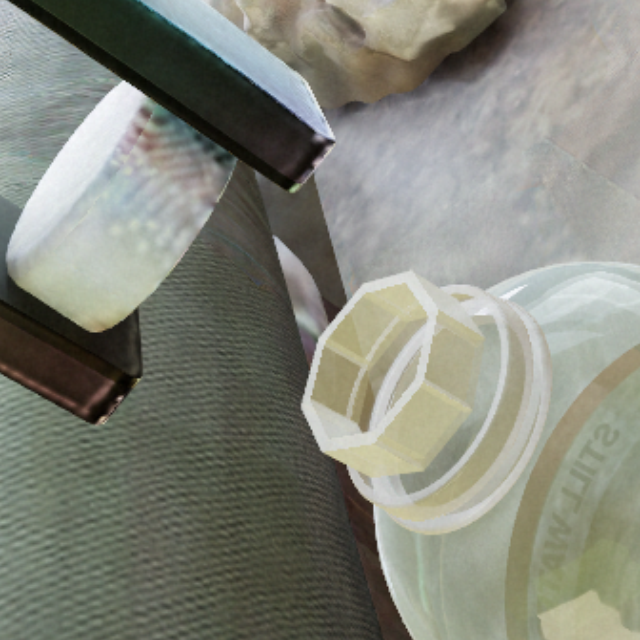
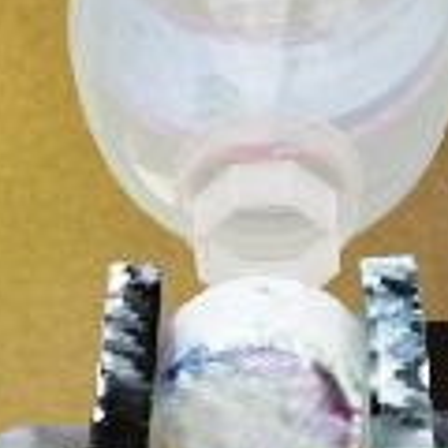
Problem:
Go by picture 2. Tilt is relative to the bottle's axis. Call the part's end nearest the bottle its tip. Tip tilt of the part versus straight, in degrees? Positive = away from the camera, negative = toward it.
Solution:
+10°
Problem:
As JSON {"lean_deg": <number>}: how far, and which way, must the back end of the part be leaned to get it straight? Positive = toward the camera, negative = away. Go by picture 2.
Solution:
{"lean_deg": -10}
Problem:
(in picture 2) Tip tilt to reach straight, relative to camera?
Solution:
10° toward the camera.
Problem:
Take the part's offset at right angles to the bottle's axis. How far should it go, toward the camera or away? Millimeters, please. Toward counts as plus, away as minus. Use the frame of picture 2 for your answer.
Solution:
-6.0 mm
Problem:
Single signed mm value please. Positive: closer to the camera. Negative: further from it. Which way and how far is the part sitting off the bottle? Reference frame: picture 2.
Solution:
6.0
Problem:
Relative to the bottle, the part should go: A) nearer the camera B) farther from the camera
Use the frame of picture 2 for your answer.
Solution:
B
